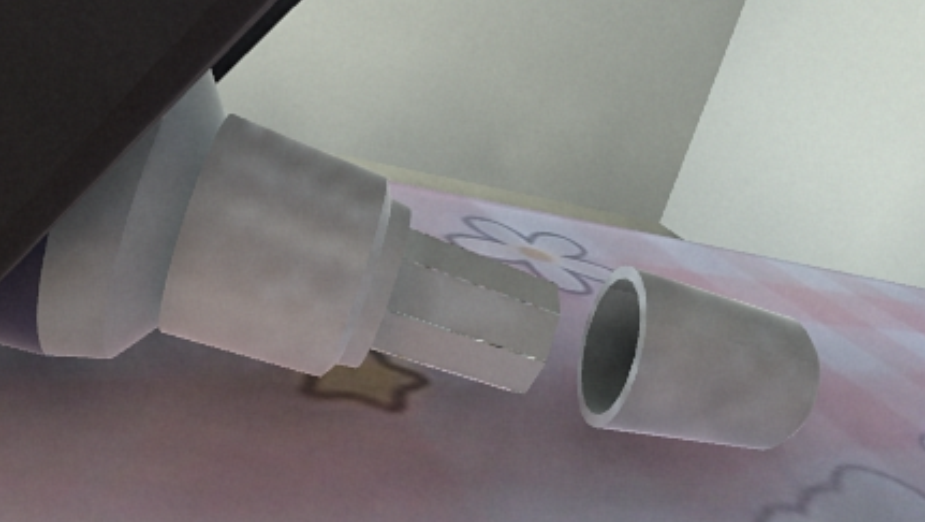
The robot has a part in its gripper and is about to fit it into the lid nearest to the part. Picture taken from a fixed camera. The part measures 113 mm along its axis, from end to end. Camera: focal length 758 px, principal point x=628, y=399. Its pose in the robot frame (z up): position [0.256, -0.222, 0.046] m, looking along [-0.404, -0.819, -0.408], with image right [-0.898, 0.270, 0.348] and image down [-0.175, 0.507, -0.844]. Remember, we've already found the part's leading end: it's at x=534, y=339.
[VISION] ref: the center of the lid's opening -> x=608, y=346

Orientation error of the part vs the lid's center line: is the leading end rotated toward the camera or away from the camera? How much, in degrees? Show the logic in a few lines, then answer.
If it were straight, the part would be seen about 74° from end-on
It's seen about 72° from end-on
Its back end leans 74 - 72 = 2° toward the camera, so its leading end points away from the camera
Answer: Away, 2°

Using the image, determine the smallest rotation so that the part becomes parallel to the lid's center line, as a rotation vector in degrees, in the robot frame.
[0, 7, 1]

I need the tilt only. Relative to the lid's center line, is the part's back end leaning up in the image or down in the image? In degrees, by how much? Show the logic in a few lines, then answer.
Leading end at x=534, y=339
30 mm back along its center line: x=258, y=243
If it were straight, that would be at x=250, y=276
The difference has a component of 34.0 px up in the image
At about 10.09 px/mm, that's 34.0 / 10.09 = 3.4 mm
Its back end leans asin(3.4 / 30) = 7° that way, so its leading end points down in the image
Answer: Up, 7°

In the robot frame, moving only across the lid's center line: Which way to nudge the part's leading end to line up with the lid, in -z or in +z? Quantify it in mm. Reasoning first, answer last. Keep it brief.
Move down in the image ≈ -1.0 mm, along [0.00, 0.39, -0.92]
Move away from the camera ≈ -7.0 mm, along [0.00, -0.92, -0.39]
z: -1.0 × -0.92 + -7.0 × -0.39 = 3.6 mm
Answer: +z, 3.6 mm

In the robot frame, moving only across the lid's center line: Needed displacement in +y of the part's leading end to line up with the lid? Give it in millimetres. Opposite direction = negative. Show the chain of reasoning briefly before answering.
Move down in the image ≈ -1.0 mm, along [0.00, 0.39, -0.92]
Move away from the camera ≈ -7.0 mm, along [0.00, -0.92, -0.39]
y: -1.0 × 0.39 + -7.0 × -0.92 = 6.1 mm
Answer: +6.1

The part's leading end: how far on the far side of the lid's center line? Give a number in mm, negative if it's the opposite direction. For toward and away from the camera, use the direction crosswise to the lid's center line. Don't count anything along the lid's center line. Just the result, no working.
+7.0

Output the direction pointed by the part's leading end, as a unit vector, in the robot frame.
[-0.99, 0.01, -0.12]

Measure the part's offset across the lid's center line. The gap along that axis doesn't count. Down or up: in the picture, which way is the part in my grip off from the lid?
down

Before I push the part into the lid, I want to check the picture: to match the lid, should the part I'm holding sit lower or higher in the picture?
higher

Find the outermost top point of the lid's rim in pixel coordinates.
x=623, y=277

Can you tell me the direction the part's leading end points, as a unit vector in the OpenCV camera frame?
[0.85, 0.28, 0.44]

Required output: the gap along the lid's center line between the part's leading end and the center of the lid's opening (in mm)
6.5 mm

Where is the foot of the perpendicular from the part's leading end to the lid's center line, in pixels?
x=553, y=333

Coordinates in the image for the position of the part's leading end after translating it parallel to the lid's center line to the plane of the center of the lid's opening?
x=585, y=350
